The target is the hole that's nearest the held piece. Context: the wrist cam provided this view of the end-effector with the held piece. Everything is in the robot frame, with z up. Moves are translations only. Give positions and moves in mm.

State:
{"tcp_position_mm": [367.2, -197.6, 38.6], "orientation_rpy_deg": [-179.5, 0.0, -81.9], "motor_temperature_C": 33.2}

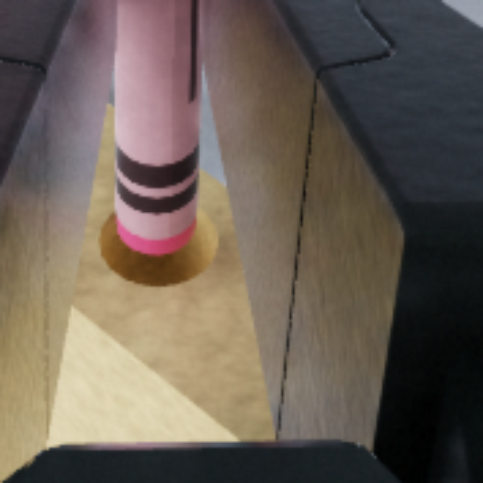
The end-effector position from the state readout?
[367.2, -197.6, 38.6]
